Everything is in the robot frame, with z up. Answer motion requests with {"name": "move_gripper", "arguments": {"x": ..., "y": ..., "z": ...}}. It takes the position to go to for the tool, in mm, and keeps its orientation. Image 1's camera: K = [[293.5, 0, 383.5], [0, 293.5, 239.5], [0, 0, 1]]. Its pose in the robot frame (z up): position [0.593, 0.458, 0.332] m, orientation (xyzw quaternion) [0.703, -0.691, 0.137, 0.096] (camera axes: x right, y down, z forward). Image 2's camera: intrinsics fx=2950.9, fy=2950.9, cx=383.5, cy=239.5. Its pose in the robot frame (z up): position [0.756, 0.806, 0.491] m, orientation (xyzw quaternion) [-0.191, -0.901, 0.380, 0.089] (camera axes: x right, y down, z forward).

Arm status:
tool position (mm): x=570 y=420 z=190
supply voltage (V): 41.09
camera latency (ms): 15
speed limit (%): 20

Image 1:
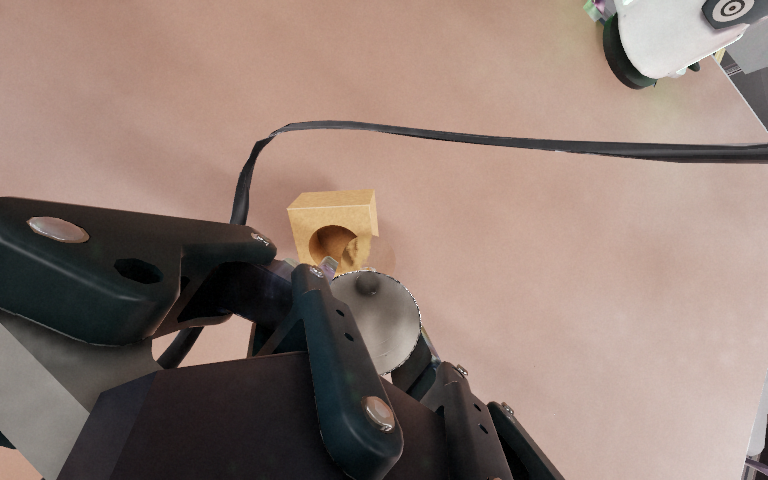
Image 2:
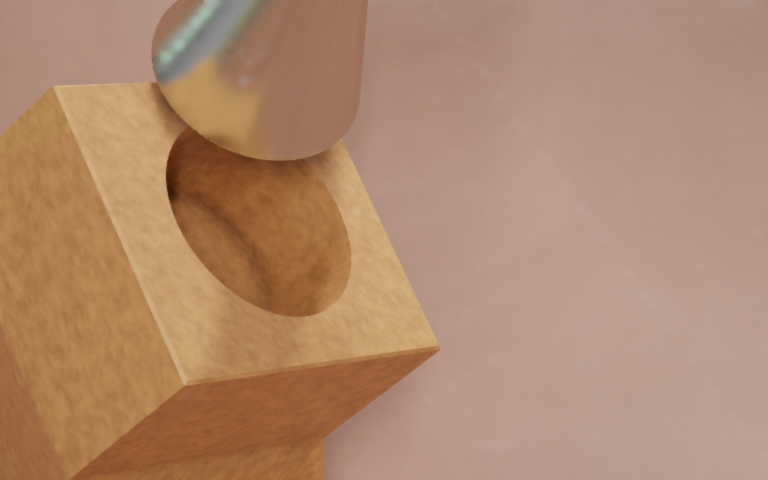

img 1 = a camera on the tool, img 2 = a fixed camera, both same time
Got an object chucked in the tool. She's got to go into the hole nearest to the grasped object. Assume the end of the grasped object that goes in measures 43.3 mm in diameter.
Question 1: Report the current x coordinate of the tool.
570 mm

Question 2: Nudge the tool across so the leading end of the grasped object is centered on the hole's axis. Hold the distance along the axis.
{"name": "move_gripper", "arguments": {"x": 575, "y": 447, "z": 182}}

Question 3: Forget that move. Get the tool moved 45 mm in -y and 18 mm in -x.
{"name": "move_gripper", "arguments": {"x": 552, "y": 375, "z": 190}}

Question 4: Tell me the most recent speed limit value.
20%
